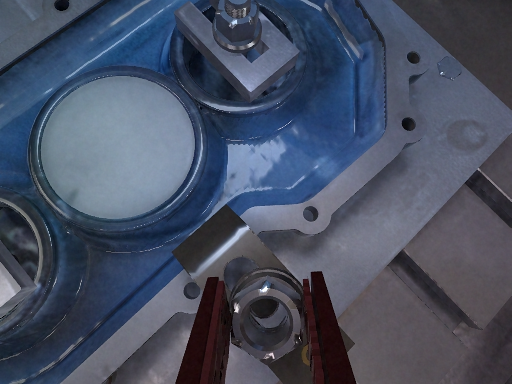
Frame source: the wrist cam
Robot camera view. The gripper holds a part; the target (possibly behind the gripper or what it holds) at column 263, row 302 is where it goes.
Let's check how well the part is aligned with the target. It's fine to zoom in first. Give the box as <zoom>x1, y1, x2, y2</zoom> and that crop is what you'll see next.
<zoom>220, 230, 350, 360</zoom>
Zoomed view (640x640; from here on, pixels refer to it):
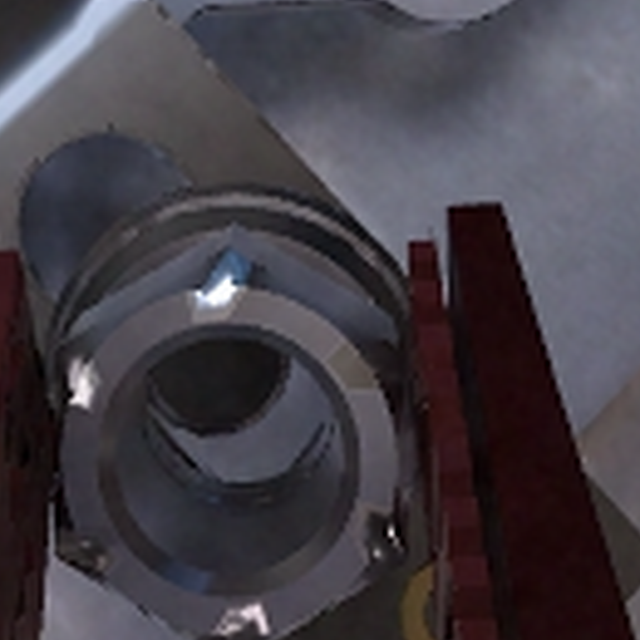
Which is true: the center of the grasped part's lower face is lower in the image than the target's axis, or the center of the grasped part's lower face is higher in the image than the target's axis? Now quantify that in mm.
0.1 mm higher
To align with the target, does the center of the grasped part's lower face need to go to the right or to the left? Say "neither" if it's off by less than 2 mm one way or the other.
neither
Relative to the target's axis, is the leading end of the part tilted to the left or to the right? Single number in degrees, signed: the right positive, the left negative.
8
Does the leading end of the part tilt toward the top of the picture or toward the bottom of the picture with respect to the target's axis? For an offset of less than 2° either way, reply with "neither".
up
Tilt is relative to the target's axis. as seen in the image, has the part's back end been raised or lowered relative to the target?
it's been lowered.
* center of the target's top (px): (215, 357)
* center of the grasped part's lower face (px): (239, 383)
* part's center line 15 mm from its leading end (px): (233, 425)
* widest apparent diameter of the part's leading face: 413 px
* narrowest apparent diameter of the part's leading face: 395 px
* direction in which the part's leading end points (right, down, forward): [0.07, 0.13, 0.99]
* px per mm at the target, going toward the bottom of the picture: 11.3
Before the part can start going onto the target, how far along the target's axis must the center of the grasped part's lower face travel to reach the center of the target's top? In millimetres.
Can't tell exactly when looking along the axis: roughly 12 to 30 mm. A look from the side would settle it.
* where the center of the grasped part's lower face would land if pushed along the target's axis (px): (217, 355)
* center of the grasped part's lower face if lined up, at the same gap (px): (238, 385)
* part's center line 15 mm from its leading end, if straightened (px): (260, 409)
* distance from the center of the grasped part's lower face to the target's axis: 0.2 mm
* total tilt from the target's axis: 9°
